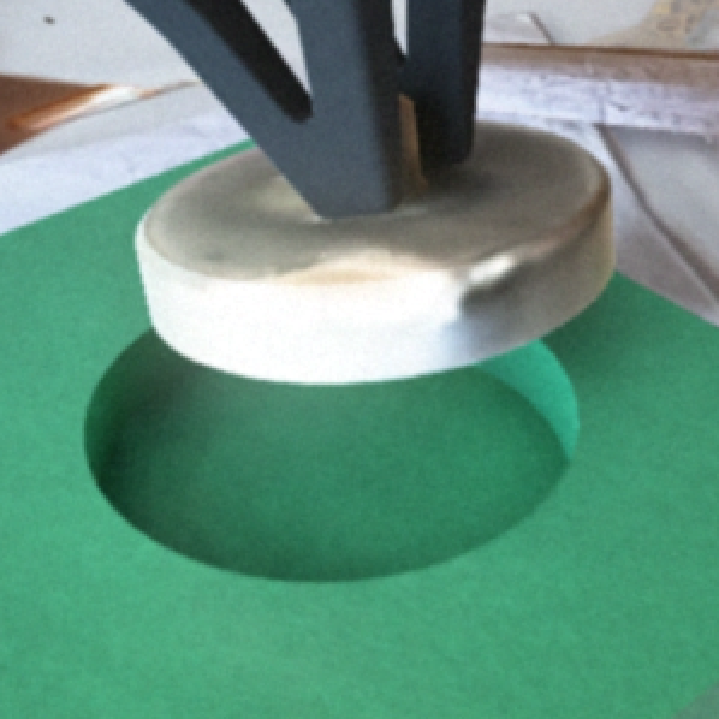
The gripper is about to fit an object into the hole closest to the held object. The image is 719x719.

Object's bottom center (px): (382, 279)
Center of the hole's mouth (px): (332, 407)
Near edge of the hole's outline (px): (333, 582)
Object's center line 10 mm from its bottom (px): (374, 217)
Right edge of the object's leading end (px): (612, 251)
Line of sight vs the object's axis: 66.9°
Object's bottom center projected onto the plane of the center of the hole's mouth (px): (383, 335)
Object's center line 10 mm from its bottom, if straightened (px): (381, 221)
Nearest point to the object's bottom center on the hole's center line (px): (329, 350)
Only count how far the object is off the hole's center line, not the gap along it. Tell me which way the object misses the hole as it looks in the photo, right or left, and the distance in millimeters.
Right, 7.9 millimeters
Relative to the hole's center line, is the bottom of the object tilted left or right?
Right
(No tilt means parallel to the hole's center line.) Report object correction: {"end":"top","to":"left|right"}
{"end":"top","to":"right"}
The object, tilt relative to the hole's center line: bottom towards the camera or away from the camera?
Towards
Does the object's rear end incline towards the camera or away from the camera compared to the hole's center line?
Away
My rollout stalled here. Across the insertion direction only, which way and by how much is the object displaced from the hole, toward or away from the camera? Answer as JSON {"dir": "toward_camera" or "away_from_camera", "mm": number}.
{"dir": "away_from_camera", "mm": 17.7}
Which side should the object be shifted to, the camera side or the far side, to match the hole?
The camera side, 17.7 mm.
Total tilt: 11.4°
